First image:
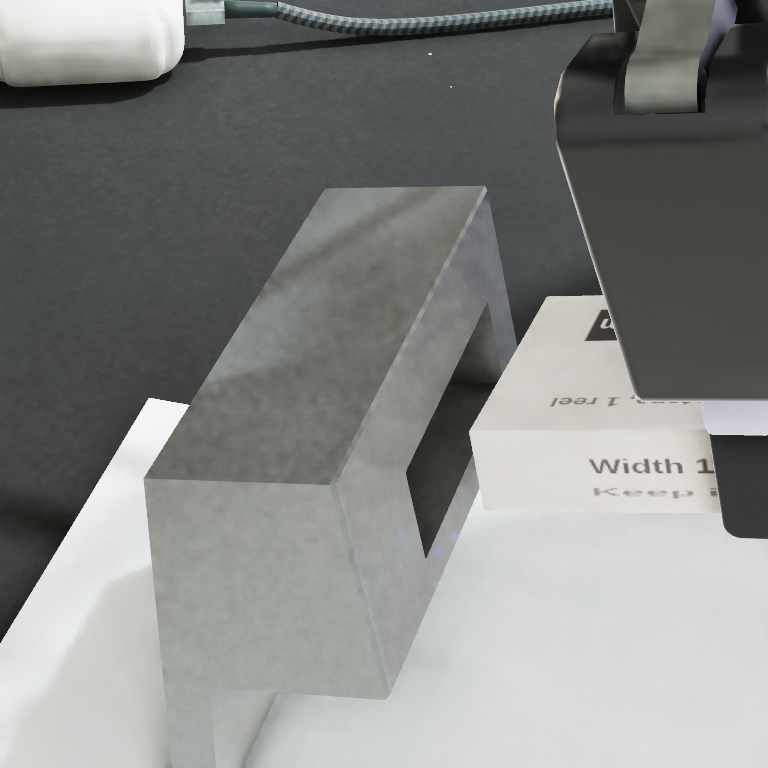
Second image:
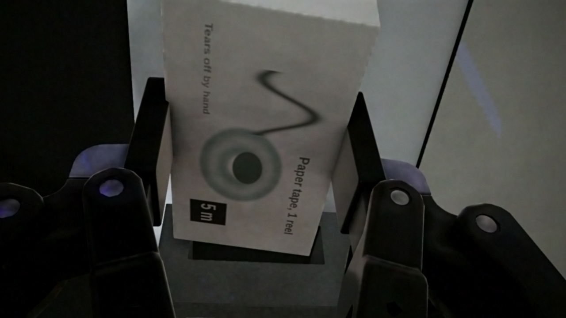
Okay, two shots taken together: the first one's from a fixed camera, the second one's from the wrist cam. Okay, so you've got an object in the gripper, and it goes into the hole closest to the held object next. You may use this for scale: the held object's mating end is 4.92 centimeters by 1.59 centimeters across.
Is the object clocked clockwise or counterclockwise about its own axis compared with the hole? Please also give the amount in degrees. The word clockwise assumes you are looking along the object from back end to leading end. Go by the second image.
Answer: 6 degrees clockwise
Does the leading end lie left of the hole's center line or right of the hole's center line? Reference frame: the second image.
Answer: left
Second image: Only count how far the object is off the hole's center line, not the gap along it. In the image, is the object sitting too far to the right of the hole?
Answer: No
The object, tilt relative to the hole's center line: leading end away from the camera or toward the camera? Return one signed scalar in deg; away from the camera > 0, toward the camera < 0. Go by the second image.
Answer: 1
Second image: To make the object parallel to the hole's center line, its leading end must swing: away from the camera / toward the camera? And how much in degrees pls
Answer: 1 degree toward
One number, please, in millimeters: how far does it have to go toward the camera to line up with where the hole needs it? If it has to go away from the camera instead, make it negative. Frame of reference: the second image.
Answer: -2.4 mm
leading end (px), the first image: (515,399)
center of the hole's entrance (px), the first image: (457,425)
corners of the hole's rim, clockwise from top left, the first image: (487,300), (504,383), (425,559), (405,472)
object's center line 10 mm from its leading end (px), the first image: (570,399)
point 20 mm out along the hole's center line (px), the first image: (567,427)
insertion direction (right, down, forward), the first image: [-0.93, -0.02, 0.35]
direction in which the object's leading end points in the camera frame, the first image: [-0.93, 0.00, 0.37]
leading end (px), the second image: (244,230)
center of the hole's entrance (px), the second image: (257,241)
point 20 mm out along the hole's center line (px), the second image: (263,208)
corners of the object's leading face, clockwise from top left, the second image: (183,204), (310,221), (309,256), (173,239)
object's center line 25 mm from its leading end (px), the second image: (250,186)
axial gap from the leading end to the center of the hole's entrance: 9.4 mm
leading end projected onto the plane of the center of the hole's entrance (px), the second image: (242,244)
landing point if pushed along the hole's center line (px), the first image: (464,398)
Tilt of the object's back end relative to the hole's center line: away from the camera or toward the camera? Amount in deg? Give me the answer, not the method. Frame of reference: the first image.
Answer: 1 degree toward
